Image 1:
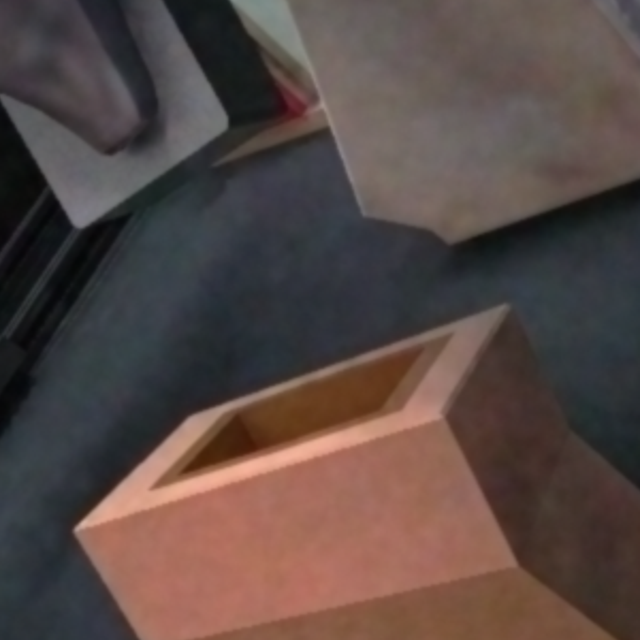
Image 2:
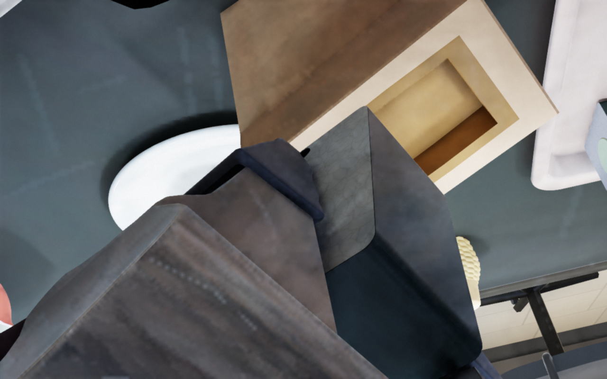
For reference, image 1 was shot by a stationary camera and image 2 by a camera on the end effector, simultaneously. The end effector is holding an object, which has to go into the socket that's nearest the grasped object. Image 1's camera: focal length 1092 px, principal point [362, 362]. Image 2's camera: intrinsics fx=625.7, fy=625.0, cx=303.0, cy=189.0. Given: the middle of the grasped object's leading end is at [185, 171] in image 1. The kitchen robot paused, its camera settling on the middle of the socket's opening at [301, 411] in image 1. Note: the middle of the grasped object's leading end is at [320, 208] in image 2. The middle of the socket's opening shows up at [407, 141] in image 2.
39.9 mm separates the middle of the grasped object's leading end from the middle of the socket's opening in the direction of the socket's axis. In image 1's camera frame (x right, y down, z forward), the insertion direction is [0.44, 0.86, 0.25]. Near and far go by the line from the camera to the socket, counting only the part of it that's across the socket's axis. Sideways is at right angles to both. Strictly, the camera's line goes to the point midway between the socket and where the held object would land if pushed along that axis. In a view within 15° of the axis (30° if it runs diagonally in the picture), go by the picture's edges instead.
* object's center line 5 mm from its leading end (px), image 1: [170, 146]
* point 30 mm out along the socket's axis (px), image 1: [209, 240]
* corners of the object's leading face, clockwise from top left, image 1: [77, 232], [232, 125], [292, 111], [145, 210]
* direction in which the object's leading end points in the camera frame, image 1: [0.49, 0.87, 0.09]
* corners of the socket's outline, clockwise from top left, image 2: [315, 158], [447, 55], [498, 124], [372, 216]
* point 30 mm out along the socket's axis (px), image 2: [443, 213]
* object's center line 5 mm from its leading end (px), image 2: [318, 224]
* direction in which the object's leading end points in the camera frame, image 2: [0.06, -0.52, 0.85]
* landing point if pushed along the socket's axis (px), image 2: [297, 109]
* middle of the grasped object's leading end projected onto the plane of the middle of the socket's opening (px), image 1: [291, 371]
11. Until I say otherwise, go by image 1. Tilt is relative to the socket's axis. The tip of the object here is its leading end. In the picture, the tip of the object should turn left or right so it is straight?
left
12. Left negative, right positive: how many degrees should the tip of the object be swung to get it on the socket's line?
-1.6°
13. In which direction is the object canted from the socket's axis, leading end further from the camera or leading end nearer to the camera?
nearer
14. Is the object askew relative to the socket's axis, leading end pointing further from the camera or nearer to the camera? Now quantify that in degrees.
9.4° nearer
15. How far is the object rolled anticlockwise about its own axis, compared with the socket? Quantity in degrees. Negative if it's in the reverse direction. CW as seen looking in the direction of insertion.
0.8
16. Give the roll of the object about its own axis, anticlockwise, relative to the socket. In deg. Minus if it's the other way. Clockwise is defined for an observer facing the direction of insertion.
0.8
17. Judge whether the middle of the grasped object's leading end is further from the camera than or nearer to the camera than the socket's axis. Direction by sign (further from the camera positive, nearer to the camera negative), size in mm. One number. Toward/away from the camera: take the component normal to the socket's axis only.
27.7
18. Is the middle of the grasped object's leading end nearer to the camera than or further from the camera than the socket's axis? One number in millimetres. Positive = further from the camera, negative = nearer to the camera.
27.7
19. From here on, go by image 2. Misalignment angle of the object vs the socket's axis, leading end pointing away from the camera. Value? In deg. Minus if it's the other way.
4.5
